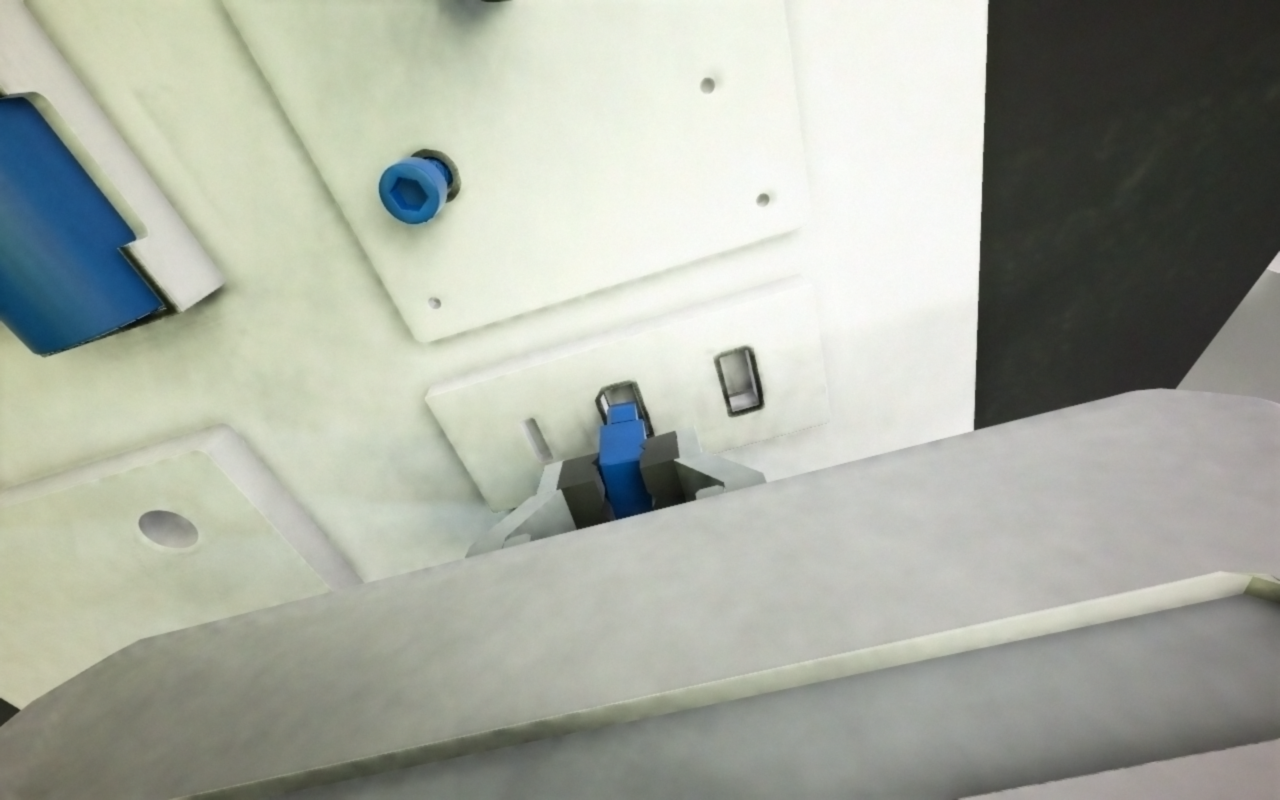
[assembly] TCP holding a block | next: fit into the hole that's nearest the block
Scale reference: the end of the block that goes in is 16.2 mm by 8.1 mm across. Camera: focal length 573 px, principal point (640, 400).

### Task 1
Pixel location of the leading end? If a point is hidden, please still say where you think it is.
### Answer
(625, 427)

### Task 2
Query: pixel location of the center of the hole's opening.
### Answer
(624, 414)

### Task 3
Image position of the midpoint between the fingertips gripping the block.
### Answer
(629, 466)

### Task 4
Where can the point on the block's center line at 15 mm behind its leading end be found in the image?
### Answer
(627, 459)

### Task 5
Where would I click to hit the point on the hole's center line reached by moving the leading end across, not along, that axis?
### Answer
(626, 440)

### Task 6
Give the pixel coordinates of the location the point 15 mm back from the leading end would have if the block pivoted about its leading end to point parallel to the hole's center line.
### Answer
(627, 459)

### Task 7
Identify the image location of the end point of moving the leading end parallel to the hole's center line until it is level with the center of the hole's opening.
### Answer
(623, 401)

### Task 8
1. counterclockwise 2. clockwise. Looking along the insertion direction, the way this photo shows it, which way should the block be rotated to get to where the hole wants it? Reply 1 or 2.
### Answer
1

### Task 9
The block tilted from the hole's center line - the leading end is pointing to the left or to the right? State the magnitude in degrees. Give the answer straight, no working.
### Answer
1° right

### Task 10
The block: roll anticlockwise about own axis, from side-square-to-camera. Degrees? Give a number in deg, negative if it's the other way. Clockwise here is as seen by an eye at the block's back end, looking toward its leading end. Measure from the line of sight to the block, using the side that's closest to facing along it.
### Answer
+7

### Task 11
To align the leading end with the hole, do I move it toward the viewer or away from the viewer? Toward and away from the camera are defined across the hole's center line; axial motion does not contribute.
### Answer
away
